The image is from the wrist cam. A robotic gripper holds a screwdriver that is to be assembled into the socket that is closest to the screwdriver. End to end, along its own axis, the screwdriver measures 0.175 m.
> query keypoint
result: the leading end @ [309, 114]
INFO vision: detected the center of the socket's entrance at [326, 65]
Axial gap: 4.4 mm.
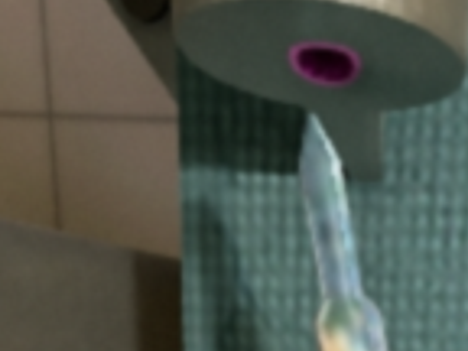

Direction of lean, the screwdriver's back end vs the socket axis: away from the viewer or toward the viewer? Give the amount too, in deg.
Away, 5 deg
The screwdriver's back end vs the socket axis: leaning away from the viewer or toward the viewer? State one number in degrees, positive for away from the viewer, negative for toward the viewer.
5
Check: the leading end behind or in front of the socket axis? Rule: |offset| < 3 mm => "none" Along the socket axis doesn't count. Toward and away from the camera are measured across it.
none
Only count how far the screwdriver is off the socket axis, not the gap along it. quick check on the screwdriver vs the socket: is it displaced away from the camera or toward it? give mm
away from the camera, 2.1 mm
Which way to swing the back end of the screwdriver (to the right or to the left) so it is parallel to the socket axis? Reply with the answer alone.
Left
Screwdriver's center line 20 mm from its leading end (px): [352, 297]
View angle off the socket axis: 71 deg
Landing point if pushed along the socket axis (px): [309, 70]
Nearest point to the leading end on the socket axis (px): [325, 110]
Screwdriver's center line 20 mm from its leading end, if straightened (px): [307, 301]
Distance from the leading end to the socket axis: 2.7 mm
